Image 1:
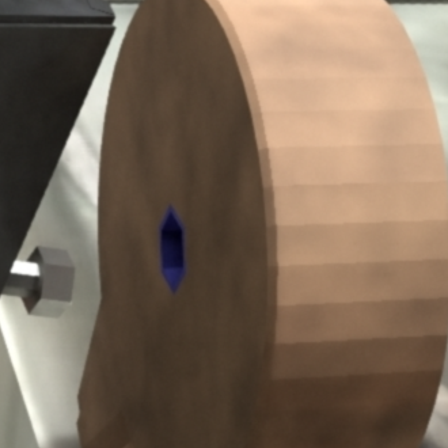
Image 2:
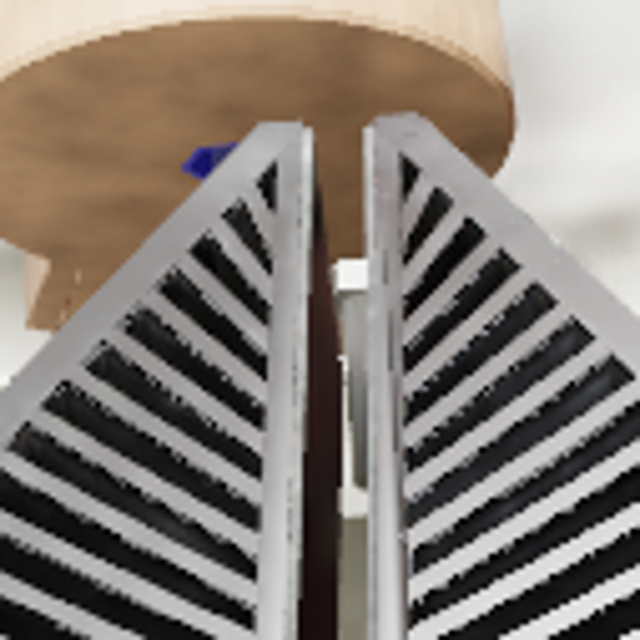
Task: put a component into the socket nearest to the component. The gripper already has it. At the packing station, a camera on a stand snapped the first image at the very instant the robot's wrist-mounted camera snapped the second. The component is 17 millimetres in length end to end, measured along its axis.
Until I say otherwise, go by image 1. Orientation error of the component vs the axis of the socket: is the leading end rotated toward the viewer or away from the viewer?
away
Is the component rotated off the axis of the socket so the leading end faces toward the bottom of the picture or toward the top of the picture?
down
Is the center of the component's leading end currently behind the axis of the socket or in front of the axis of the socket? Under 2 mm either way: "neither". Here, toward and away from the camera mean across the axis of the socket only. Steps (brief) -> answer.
Image 1: leading end at [62, 284], socket at [172, 249]
Image 2: leading end at [357, 278], socket at [228, 164]
Let g be the gap along the axis, d the offset away from image 1's camera, and s the offset downward in image 1
s ≈ 2.4 mm
In image 1 it looks 8.3 mm out along the axis: 0.95 g + 0.32 d = 8.3
In image 2 it looks 8.6 mm across the axis (right is positive): -0.81 d + 0.59 s = 8.6
Solving: g = 11.7 mm, d = -8.9 mm
Answer: in front
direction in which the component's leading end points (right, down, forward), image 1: [0.91, 0.11, 0.40]
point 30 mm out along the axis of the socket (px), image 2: [251, 543]
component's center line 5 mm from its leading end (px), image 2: [362, 335]
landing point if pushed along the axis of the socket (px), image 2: [343, 135]
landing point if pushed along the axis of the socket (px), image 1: [210, 278]
